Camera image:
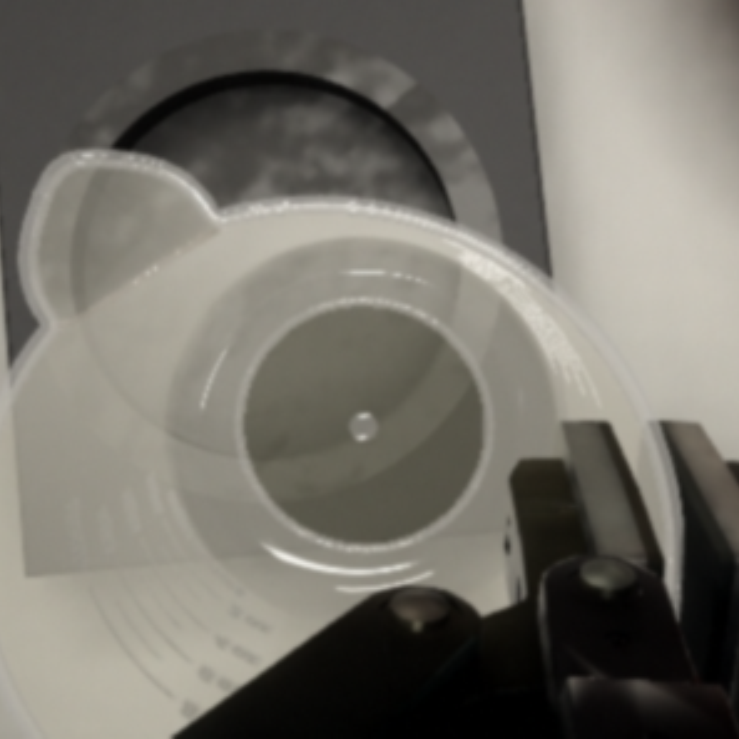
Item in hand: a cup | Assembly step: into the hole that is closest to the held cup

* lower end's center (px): [363, 425]
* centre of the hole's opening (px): [264, 262]
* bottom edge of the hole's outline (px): [263, 459]
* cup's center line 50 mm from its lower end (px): [342, 489]
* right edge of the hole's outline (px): [460, 261]
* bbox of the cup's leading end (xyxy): [206, 267, 522, 579]
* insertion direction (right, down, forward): [0.04, 0.07, 1.00]
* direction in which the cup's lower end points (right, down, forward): [0.06, -0.11, 0.99]

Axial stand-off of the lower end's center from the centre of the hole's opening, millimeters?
Hard to tell from nearly end-on: probably 0 to 24 mm. A side view would settle it.
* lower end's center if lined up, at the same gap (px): [259, 257]
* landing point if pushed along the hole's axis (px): [365, 425]

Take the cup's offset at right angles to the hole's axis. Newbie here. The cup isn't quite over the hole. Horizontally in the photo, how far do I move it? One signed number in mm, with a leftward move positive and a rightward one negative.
+19 mm

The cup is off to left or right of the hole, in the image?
Right

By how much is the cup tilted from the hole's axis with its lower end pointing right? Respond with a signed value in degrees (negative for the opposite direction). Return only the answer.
1

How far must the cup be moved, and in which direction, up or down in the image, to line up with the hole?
30 mm up

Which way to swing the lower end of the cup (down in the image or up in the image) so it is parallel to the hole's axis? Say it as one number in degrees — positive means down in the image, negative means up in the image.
11

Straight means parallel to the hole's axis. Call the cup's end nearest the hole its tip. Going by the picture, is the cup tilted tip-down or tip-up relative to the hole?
tip-up
